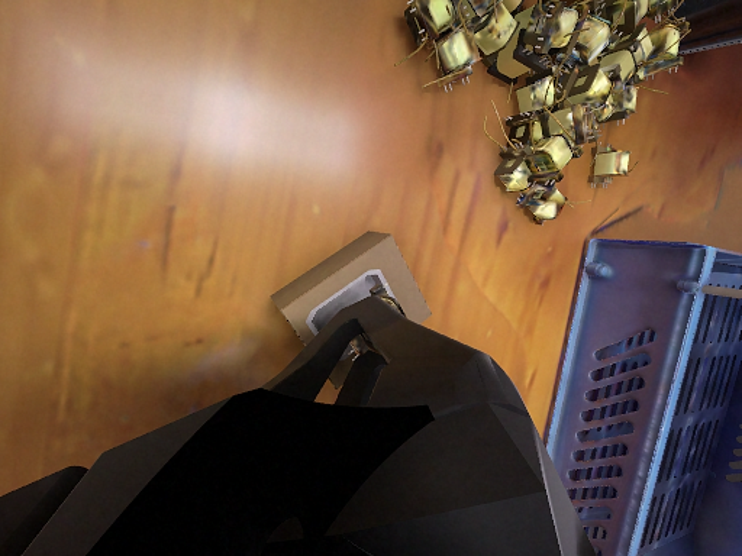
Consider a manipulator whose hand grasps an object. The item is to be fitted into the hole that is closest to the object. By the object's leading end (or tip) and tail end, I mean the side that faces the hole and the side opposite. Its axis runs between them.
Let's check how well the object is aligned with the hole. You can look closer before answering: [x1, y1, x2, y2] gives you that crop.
[300, 240, 450, 390]
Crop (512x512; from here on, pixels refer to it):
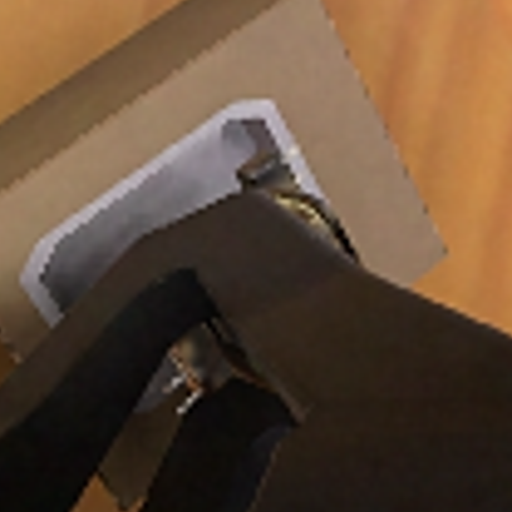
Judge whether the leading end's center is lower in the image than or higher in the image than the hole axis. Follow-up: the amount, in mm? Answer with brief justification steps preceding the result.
Leading end at x=229, y=274, hole at x=192, y=257
Gap along the axis ≈ 13.8 mm
Pushed straight in, it lands at x=180, y=239
Its miss has a component of 19.7 px toward the top of the picture
Scale that way ≈ 8.57 px/mm
Offset = 19.7 / 8.57 = 2.3 mm
So: higher, 2.3 mm
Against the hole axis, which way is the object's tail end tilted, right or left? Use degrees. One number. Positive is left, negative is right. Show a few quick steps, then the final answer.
Leading end at x=229, y=274
10 mm back along its center line: x=284, y=292
If it were straight, that would be at x=272, y=304
The difference has a component of 13.5 px right
At about 9.53 px/mm, that's 13.5 / 9.53 = 1.4 mm
Its tail end leans asin(1.4 / 10) = 8° that way, so its leading end points left
So: -8
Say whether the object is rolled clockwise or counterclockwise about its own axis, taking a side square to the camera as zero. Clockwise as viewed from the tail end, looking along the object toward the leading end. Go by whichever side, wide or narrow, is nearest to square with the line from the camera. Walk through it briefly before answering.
Across its leading end, its midline runs from x=137, y=358 to x=314, y=197
Square to the camera, that would run from x=190, y=396 to x=268, y=155
So it's rolled about 35° clockwise
So: clockwise
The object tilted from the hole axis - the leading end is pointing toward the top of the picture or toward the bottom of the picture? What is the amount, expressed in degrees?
down, 5°
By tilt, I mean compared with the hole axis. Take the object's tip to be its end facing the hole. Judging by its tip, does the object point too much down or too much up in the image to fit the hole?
down
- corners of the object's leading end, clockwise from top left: x=93, y=292, x=278, y=132, x=348, y=258, x=179, y=420
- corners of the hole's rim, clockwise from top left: x=29, y=262, x=254, y=101, x=337, y=253, x=130, y=412
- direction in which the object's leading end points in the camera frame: [-0.54, -0.07, 0.84]
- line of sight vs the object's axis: 34°
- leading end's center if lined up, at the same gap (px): x=242, y=294
